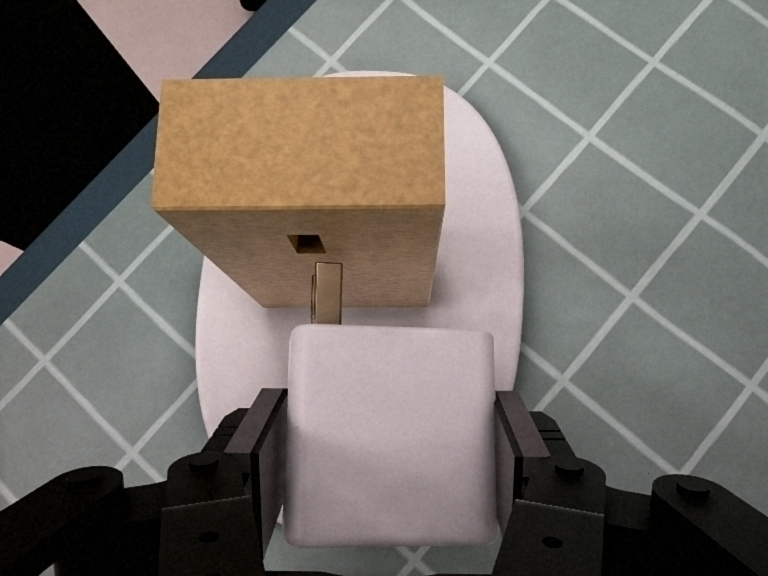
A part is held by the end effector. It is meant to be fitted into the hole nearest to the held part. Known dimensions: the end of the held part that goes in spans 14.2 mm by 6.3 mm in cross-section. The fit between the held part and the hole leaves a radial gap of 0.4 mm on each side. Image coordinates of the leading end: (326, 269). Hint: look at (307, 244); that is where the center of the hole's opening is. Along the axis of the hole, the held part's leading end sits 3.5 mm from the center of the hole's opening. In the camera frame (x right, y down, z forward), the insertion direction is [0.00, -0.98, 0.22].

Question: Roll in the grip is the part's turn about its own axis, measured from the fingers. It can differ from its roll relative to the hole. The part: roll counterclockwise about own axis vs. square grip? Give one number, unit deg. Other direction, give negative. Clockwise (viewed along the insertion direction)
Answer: -10.9

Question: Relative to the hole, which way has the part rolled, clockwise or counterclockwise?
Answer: clockwise

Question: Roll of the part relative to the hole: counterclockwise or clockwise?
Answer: clockwise

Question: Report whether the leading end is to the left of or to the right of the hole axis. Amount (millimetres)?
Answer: 5 mm right

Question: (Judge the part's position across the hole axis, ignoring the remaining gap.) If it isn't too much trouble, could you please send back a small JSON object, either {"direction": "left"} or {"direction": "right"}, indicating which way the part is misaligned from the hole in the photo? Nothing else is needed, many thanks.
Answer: {"direction": "right"}

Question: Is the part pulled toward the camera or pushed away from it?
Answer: pushed

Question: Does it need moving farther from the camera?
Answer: No.
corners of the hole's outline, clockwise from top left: (286, 234), (318, 234), (326, 253), (297, 253)
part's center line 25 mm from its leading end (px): (323, 374)
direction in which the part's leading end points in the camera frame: [0.01, -0.98, 0.22]
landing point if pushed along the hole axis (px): (327, 255)
